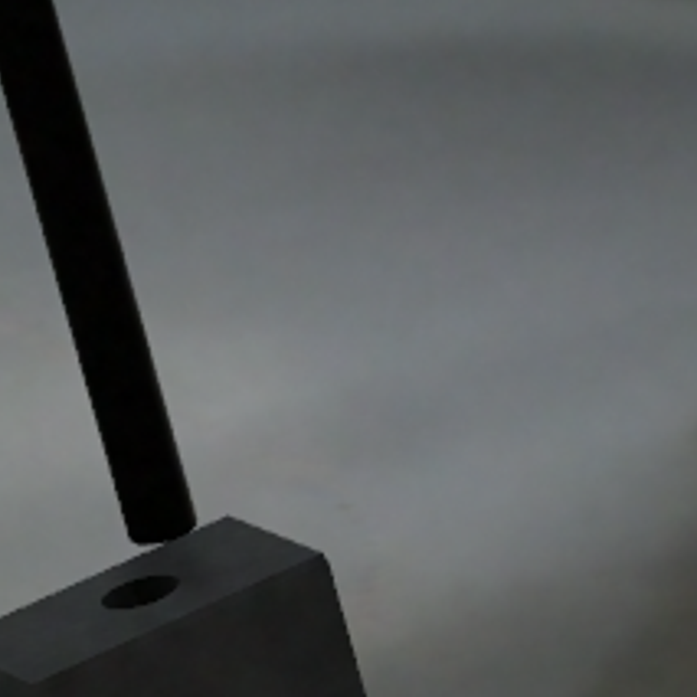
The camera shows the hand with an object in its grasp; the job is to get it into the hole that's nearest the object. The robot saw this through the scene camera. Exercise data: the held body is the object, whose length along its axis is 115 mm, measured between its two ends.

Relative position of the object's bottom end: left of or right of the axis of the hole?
Right
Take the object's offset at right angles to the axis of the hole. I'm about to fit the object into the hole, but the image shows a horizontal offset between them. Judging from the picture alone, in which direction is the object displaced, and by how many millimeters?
Right, 2.4 mm.
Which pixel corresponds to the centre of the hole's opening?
(140, 592)
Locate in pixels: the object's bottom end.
(163, 530)
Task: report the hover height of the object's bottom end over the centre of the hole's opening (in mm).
3.7
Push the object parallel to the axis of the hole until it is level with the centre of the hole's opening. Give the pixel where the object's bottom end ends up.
(179, 586)
